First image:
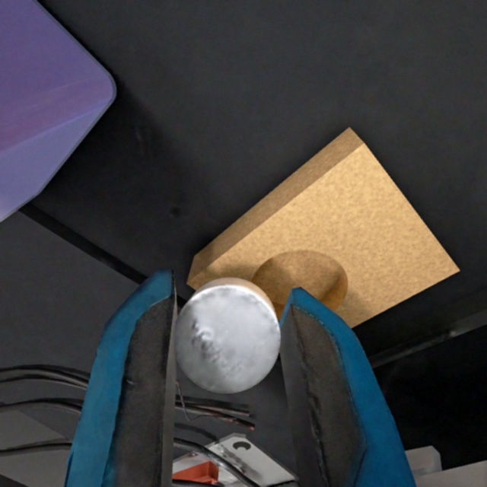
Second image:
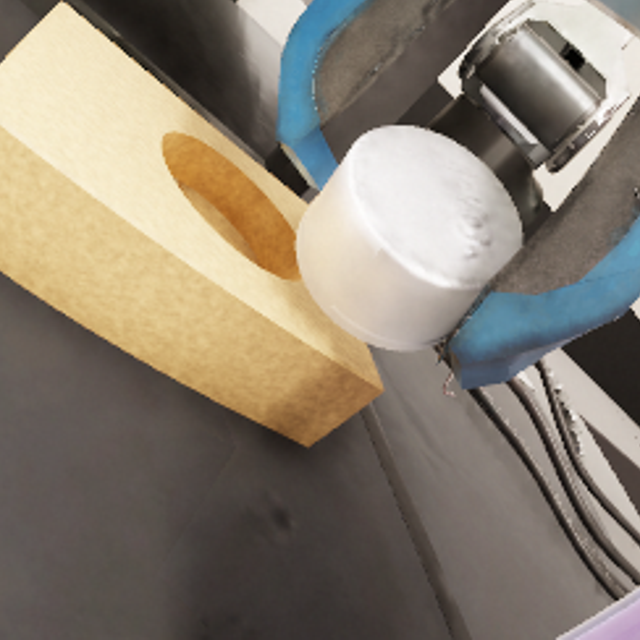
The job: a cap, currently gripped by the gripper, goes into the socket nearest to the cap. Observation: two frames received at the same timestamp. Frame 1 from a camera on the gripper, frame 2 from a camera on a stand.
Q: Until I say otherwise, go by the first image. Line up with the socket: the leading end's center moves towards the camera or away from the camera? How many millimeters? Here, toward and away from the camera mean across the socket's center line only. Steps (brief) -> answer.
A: The first image: leading end at (229, 324), socket at (298, 289)
The second image: leading end at (385, 265), socket at (238, 203)
Let g be the gap along the axis, d the offset away from the first image's camera, and s the offset to the right in the first image
s ≈ -30.5 mm
In the first image it looks 11.0 mm out along the axis: 0.67 g + 0.73 d + 0.11 s = 11.0
In the second image it looks 12.8 mm out along the axis: 0.95 g + 0.29 d + 0.09 s = 12.8
Solving: g = 14.4 mm, d = 6.5 mm
Final answer: 6.5 mm towards
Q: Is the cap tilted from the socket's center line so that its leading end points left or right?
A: Left
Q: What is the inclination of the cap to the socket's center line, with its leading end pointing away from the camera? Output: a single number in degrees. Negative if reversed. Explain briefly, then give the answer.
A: If it were straight, the cap would be seen about 48° from end-on
It's seen about 13° from end-on
Its tail end leans 48 - 13 = 35° towards the camera, so its leading end points away from the camera
Final answer: 35
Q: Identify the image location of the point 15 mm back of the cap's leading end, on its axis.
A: (227, 333)
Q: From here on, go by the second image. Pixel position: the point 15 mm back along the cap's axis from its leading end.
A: (420, 225)
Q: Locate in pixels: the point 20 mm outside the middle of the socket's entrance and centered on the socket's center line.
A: (303, 139)
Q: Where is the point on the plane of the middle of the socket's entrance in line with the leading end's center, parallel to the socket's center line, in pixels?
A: (337, 306)
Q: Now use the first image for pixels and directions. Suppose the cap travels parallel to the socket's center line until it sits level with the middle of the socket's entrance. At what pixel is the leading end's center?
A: (231, 301)
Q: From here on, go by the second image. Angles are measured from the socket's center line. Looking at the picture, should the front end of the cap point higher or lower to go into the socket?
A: higher
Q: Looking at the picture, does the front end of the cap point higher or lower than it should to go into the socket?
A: lower
